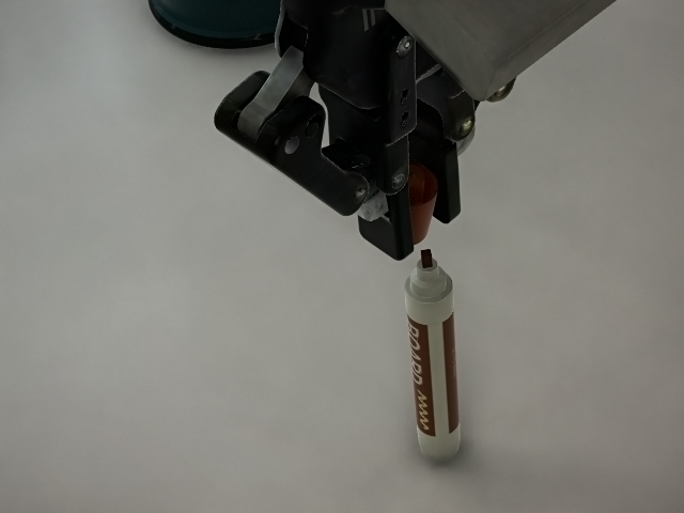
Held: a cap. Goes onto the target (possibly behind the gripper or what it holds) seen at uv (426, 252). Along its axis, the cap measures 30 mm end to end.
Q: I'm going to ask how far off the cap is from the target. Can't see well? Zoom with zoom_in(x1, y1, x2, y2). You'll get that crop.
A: zoom_in(330, 150, 480, 300)
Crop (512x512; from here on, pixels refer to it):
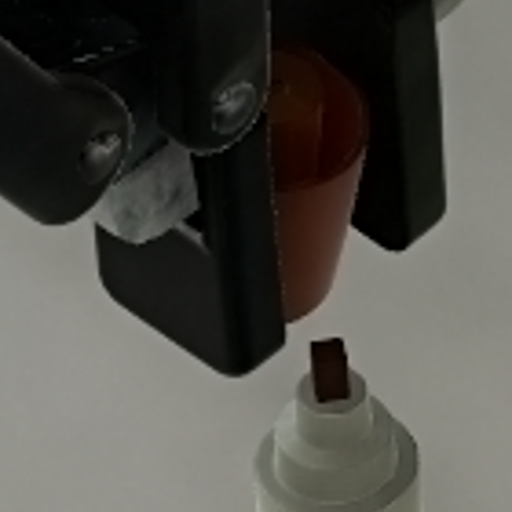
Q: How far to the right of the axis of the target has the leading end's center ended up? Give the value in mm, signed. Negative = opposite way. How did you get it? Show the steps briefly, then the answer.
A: Leading end at (250, 260), target at (328, 349)
Gap along the axis ≈ 10.5 mm
Pushed straight on, it lands at (256, 330)
Its miss has a component of 70.4 px left
Scale that way ≈ 9.53 px/mm
Offset = 70.4 / 9.53 = 7.4 mm
Answer: -7.4
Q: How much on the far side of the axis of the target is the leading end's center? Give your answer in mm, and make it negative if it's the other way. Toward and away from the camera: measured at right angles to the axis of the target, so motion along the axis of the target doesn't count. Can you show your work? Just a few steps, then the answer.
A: Leading end at (250, 260), target at (328, 349)
Gap along the axis ≈ 10.5 mm
Pushed straight on, it lands at (256, 330)
Its miss has a component of 25.0 px to the far side
Scale that way ≈ 6.76 px/mm
Offset = 25.0 / 6.76 = 3.7 mm
Answer: 3.7
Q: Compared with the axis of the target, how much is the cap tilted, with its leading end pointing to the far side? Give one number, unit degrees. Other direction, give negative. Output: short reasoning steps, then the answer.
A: If it were straight, the cap would be seen about 45° from end-on
It's seen about 36° from end-on
Its rear end leans 45 - 36 = 9° to the near side, so its leading end points to the far side
Answer: 9
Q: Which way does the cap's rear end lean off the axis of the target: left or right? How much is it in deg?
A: Right, 8 deg
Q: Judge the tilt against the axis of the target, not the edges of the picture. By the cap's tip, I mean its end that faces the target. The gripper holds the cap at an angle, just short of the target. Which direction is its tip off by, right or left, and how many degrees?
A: Left, 8 degrees
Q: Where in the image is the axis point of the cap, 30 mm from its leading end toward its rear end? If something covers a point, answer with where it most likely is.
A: (278, 87)
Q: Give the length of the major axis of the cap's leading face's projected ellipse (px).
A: 175 px
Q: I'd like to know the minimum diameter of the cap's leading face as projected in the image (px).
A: 141 px
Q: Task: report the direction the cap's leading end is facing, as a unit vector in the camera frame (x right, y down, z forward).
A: [-0.06, 0.56, 0.82]
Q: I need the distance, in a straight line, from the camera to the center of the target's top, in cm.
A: 62.2 cm
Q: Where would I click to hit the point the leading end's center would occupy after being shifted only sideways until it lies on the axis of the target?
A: (323, 279)
